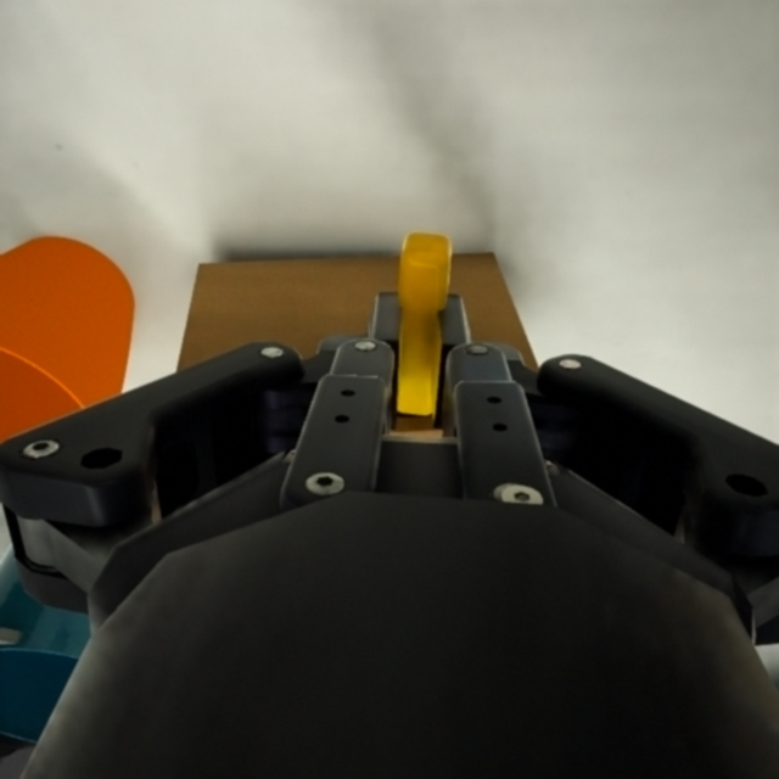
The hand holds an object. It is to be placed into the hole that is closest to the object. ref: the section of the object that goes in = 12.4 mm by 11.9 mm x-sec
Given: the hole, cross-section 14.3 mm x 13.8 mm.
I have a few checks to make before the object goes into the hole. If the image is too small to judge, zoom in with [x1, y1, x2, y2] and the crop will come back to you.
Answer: [330, 280, 530, 480]
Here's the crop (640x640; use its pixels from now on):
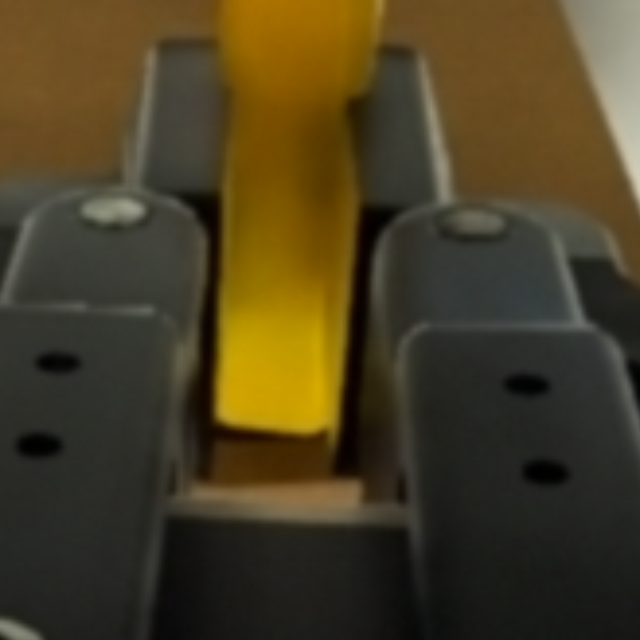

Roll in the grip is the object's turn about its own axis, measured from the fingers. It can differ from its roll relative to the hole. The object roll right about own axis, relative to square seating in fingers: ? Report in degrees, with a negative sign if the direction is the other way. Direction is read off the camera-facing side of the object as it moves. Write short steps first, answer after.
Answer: Across its leading end, its midline runs from (214, 391) to (334, 404)
Square in the fingers, that would run from (214, 394) to (334, 400)
So it's rolled about 5° left
So: -5

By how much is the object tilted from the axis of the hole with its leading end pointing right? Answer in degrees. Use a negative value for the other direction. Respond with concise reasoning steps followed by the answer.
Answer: Leading end at (274, 397)
30 mm back along its center line: (292, 130)
If it were straight, that would be at (287, 125)
The difference has a component of 4.9 px right
At about 12.39 px/mm, that's 4.9 / 12.39 = 0.4 mm
Its rear end leans asin(0.4 / 30) = 1° that way, so its leading end points left
So: -1

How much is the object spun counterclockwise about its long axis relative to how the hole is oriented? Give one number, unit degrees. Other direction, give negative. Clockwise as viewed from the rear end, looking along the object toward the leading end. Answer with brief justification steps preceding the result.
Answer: Across its leading end, its midline runs from (214, 391) to (334, 404)
Matched to the hole, that would run from (214, 400) to (334, 394)
So it's rolled about 13° clockwise
So: -13

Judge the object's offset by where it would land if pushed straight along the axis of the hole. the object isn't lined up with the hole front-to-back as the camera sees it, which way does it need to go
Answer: back, away from the camera

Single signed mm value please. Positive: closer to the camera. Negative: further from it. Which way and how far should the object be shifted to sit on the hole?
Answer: -2.9

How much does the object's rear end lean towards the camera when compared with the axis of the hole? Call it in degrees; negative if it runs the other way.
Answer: 1

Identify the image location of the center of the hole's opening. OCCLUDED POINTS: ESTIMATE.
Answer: (269, 387)

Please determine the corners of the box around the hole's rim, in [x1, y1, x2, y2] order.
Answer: [188, 336, 353, 442]

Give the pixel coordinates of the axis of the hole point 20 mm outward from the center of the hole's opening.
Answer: (277, 214)

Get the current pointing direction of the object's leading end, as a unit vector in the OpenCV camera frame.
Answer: [-0.02, 0.73, 0.68]

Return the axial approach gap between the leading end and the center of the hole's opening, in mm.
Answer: 1.5 mm

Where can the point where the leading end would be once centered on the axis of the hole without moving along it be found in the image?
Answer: (270, 375)

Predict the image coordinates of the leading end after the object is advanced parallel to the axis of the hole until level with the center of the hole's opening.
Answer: (273, 410)

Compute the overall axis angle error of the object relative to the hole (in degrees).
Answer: 2 degrees
